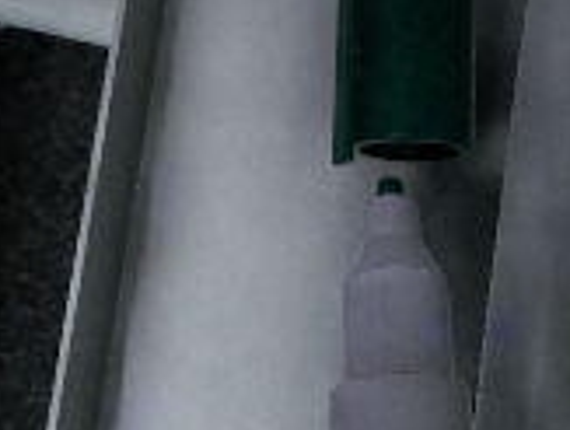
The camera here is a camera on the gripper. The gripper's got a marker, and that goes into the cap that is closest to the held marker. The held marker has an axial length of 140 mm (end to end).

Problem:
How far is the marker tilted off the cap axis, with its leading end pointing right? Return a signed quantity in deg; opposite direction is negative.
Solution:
-4
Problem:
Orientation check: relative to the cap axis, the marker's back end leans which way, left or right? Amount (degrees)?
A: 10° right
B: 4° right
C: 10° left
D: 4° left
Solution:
B
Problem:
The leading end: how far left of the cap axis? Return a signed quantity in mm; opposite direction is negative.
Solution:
3
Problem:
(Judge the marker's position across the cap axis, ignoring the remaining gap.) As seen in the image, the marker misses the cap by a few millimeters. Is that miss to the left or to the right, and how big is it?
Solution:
To the left, 3 mm
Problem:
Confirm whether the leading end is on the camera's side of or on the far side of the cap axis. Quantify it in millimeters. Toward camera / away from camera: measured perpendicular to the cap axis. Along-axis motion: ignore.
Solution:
Can't tell exactly from this view: probably between 10 mm to the camera's side and 1 mm to the far side. I'd look again from closer, or from another side.
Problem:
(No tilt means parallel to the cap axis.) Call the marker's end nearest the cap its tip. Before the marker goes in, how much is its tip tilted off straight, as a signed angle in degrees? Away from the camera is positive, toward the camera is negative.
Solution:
+19°
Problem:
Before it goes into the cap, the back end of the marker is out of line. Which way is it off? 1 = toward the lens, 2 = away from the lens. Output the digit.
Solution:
1
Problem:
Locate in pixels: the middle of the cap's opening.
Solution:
(409, 151)
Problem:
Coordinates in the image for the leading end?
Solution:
(389, 178)
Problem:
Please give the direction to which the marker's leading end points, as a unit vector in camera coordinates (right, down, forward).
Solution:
[-0.05, -0.91, 0.40]
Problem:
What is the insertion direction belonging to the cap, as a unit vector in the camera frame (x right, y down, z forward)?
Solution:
[0.03, -1.00, 0.08]
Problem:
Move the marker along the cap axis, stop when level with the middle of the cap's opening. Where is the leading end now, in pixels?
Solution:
(390, 144)
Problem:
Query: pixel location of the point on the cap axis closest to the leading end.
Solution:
(408, 184)
